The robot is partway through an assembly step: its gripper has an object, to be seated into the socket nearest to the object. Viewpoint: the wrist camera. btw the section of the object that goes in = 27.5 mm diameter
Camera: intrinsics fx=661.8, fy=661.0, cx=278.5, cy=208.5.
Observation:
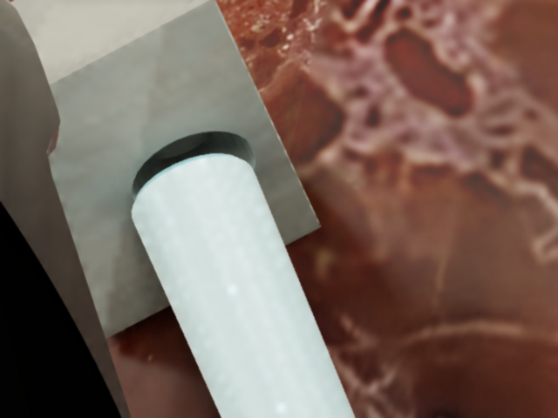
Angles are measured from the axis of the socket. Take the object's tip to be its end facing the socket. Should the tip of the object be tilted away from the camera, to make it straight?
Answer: Yes
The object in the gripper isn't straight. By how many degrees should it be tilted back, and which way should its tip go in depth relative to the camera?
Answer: 6°, tip away from the camera
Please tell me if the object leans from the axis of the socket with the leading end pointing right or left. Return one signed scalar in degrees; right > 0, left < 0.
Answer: 0
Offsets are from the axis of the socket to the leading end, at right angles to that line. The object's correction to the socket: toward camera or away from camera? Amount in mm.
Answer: Away from camera, 2.6 mm.
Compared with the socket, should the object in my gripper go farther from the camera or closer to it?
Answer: It should go farther from the camera.
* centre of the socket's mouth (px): (195, 177)
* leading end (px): (189, 185)
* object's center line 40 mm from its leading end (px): (261, 353)
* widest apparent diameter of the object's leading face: 119 px
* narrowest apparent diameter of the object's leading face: 60 px
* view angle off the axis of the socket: 54 degrees
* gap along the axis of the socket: 3.2 mm
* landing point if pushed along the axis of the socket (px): (185, 174)
